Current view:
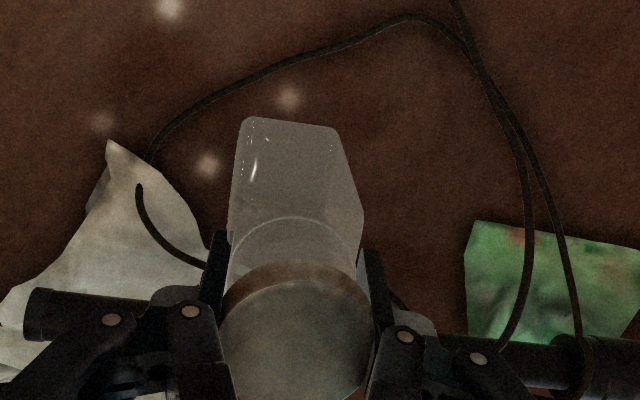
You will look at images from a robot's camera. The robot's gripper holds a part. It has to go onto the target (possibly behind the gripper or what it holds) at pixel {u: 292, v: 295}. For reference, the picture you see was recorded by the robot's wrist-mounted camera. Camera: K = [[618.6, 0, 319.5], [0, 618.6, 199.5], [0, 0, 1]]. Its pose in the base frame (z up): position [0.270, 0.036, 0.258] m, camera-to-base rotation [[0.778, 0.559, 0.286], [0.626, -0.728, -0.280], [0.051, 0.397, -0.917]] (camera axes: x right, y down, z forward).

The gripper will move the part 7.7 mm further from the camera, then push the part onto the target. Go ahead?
Not yet. That move goes the wrong way. Shift the part 7.7 mm nearer to the camera. Then guide it straight on.

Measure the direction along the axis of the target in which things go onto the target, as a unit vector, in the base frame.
[0.00, 0.00, -1.00]

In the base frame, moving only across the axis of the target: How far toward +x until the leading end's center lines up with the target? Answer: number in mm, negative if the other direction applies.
-5.0

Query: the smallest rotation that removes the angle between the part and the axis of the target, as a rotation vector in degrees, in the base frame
[0, 0, 0]

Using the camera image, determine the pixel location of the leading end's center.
(294, 328)

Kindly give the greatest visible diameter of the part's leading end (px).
160

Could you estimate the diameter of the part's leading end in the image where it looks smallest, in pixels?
133

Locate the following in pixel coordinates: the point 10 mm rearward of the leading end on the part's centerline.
(294, 350)

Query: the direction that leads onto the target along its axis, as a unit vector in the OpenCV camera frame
[-0.05, -0.40, 0.92]

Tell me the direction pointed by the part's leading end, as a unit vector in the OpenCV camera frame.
[-0.06, -0.40, 0.91]

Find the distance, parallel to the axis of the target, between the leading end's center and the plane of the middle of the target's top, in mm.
5.0 mm

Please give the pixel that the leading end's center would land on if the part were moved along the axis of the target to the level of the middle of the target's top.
(294, 318)
